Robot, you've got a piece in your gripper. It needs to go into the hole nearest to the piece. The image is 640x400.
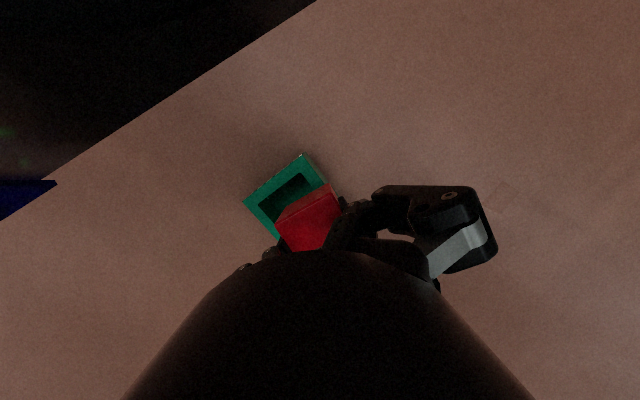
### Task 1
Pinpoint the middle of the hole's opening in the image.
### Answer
(295, 209)
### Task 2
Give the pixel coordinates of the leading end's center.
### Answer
(319, 215)
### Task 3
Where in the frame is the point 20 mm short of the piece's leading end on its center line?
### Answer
(319, 222)
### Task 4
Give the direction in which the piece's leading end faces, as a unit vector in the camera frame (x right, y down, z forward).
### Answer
[0.01, -0.23, 0.97]
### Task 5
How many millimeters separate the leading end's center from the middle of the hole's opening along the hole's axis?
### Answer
Can't tell exactly at this size: roughly 0 to 10 mm. A closer look would help.
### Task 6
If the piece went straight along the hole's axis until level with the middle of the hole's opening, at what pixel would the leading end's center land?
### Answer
(319, 213)
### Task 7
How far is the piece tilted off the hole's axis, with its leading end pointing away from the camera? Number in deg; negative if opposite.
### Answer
5
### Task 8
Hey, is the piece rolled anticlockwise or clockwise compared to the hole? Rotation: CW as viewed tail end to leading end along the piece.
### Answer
Clockwise
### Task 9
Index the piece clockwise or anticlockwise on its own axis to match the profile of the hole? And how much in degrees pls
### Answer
6° anticlockwise
